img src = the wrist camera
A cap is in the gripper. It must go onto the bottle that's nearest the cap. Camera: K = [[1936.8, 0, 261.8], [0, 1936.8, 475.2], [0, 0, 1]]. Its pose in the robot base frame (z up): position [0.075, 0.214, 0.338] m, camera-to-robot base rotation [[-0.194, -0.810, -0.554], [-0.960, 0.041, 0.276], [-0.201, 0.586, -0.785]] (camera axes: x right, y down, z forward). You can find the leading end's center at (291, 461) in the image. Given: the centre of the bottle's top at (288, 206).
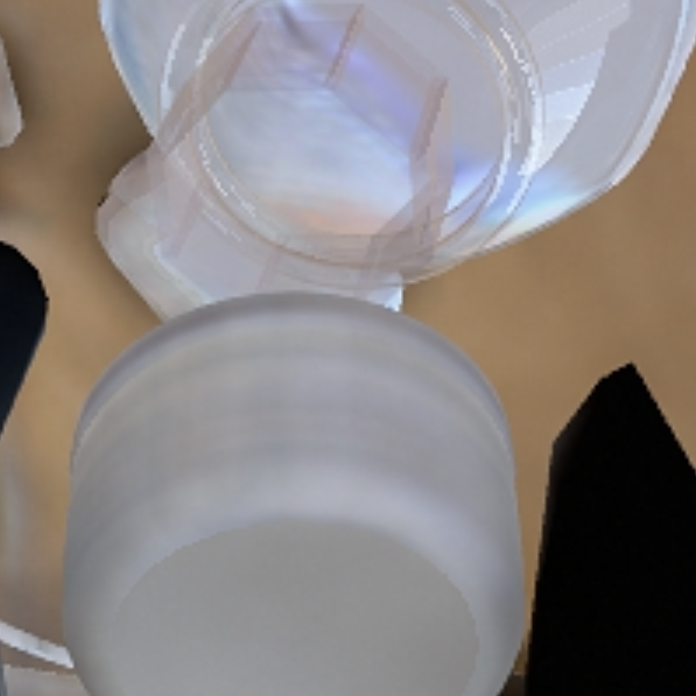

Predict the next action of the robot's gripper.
Swing the cap's back end 13 deg to the left and 3 deg toward the viewer, pivoting on its leading end. Move the cap 6.6 mm to the left. Then push it straight on.
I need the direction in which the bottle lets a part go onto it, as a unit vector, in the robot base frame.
[0.00, 0.00, -1.00]
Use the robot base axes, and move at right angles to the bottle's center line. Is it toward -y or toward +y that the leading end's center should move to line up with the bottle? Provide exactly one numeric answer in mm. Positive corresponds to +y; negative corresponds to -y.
5.5
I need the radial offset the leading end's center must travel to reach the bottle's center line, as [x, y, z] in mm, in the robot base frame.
[3.7, 5.5, 0.0]
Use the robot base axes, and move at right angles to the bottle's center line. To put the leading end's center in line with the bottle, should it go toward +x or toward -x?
+x
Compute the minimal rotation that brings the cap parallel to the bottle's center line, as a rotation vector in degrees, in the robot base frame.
[-10, 9, 0]
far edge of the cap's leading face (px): (233, 605)
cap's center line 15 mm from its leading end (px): (293, 623)
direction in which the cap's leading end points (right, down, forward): [0.00, -0.68, 0.73]
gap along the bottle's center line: 30.6 mm
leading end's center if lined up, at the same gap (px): (203, 420)
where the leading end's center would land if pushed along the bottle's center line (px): (363, 241)
